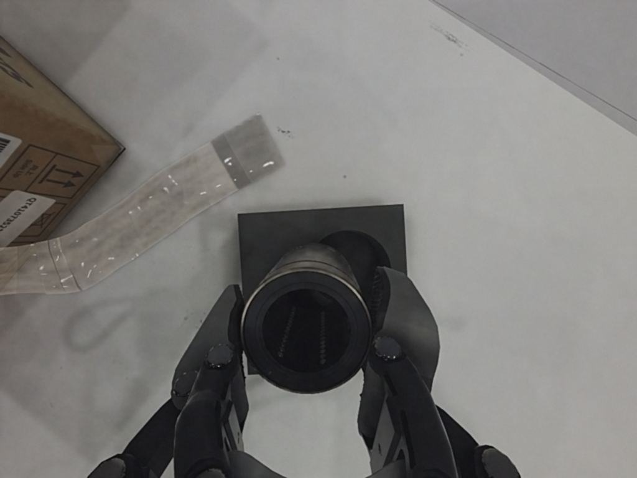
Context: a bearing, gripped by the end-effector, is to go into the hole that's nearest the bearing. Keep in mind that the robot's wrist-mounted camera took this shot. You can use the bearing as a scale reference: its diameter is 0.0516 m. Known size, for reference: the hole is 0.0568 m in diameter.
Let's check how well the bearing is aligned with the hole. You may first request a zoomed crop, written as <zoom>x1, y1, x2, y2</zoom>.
<zoom>170, 130, 470, 430</zoom>
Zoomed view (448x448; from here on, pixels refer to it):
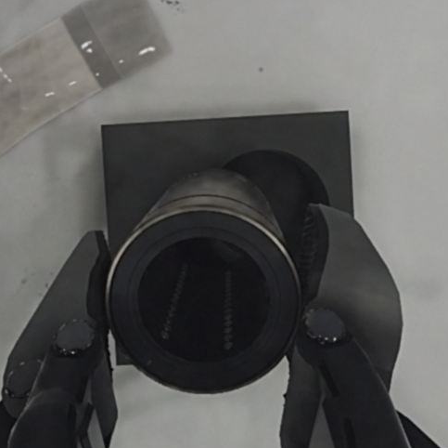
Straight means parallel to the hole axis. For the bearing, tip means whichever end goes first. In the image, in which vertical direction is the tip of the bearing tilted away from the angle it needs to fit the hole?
Up
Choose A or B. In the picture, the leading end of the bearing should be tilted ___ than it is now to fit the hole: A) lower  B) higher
A
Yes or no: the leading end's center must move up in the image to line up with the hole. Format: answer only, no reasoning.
yes
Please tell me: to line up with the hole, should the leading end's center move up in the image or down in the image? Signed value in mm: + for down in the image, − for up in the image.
-5.5
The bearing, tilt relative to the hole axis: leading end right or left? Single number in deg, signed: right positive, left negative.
1
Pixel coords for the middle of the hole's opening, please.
(266, 212)
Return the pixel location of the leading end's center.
(214, 226)
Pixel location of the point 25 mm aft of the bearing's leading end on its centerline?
(211, 245)
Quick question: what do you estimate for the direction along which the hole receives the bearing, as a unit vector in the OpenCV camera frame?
[0.00, -0.02, 1.00]
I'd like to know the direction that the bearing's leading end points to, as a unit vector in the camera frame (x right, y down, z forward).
[0.02, -0.12, 0.99]
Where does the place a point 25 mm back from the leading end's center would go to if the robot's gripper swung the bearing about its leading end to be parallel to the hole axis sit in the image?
(212, 238)
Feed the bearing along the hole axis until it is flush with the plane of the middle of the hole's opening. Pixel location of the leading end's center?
(214, 225)
